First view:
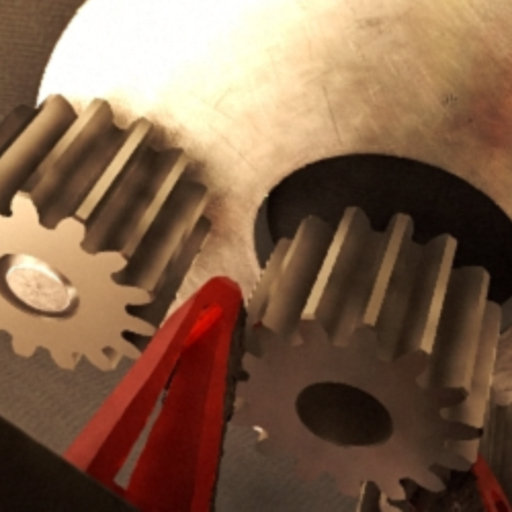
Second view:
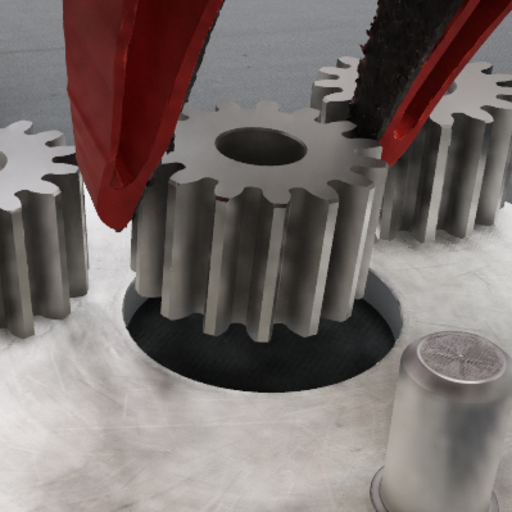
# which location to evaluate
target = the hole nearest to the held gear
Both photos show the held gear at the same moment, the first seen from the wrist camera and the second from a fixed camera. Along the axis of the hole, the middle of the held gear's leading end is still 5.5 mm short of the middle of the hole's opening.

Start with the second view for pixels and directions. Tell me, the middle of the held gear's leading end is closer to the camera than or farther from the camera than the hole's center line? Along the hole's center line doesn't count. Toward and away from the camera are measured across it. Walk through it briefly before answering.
The second view: leading end at (246, 275), hole at (260, 305)
The first view: leading end at (381, 299), hole at (388, 265)
Let g be the gap along the axis, d the offset away from the second view's camera, and s the offset to the right in the second view
s ≈ -2.9 mm
In the second view it looks 5.3 mm out along the axis: 0.83 g + 0.55 d + 0.01 s = 5.3
In the first view it looks 0.3 mm across the axis (right is positive): -0.84 d - 0.54 s = 0.3
Solving: g = 5.4 mm, d = 1.5 mm
So: farther

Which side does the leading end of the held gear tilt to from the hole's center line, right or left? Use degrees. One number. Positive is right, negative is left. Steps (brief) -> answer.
Leading end at (246, 275)
20 mm back along its center line: (257, 176)
If it were straight, that would be at (250, 176)
The difference has a component of 7.3 px right
At about 5.87 px/mm, that's 7.3 / 5.87 = 1.2 mm
Its back end leans asin(1.2 / 20) = 3° that way, so its leading end points left
So: -3

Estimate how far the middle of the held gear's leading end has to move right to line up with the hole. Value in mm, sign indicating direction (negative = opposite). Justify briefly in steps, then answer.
Leading end at (246, 275), hole at (260, 305)
Gap along the axis ≈ 5.5 mm
Pushed straight in, it lands at (245, 300)
Its miss has a component of 15.7 px left
Scale that way ≈ 5.44 px/mm
Offset = 15.7 / 5.44 = 2.9 mm
So: 2.9
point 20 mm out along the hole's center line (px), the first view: (365, 353)
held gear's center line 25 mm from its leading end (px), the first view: (344, 413)
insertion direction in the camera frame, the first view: [0.22, -0.60, 0.77]
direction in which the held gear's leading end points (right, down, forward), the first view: [0.26, -0.55, 0.79]
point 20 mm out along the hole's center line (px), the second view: (265, 209)
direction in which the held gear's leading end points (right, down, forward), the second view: [-0.04, 0.83, 0.55]
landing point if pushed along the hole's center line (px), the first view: (387, 277)

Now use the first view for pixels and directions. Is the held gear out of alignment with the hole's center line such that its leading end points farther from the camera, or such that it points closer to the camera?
farther

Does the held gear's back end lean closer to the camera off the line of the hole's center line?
yes
